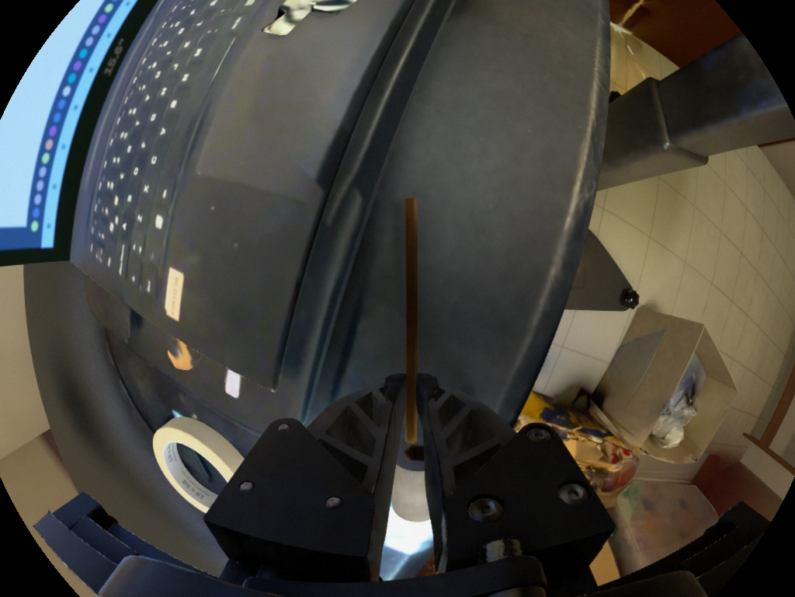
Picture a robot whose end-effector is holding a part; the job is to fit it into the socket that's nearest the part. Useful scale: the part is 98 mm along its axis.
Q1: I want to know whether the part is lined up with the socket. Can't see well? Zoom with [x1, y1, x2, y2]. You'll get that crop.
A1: [360, 370, 480, 490]
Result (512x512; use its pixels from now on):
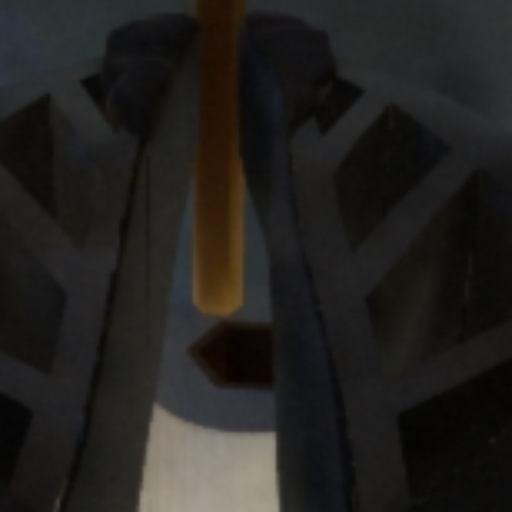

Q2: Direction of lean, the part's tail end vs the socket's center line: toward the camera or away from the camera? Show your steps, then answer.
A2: Leading end at (217, 303)
20 mm back along its center line: (219, 120)
If it were straight, that would be at (218, 132)
The difference has a component of 13.5 px away from the camera
At about 5.22 px/mm, that's 13.5 / 5.22 = 2.6 mm
Its tail end leans asin(2.6 / 20) = 7° that way, so its leading end points toward the camera
Answer: away

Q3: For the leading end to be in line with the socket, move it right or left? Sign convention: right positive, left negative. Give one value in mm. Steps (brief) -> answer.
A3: Leading end at (217, 303), socket at (251, 354)
Gap along the axis ≈ 8.1 mm
Pushed straight in, it lands at (217, 364)
Its miss has a component of 33.7 px left
Scale that way ≈ 9.85 px/mm
Offset = 33.7 / 9.85 = 3.4 mm
Answer: +3.4

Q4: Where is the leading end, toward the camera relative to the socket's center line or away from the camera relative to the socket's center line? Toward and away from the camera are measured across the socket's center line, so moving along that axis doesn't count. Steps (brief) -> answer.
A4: Leading end at (217, 303), socket at (251, 354)
Gap along the axis ≈ 8.1 mm
Pushed straight in, it lands at (217, 364)
Its miss has a component of 10.2 px toward the camera
Scale that way ≈ 6.03 px/mm
Offset = 10.2 / 6.03 = 1.7 mm
Answer: toward
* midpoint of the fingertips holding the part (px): (219, 90)
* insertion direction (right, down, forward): [0.01, 0.98, 0.18]
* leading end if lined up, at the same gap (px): (252, 293)
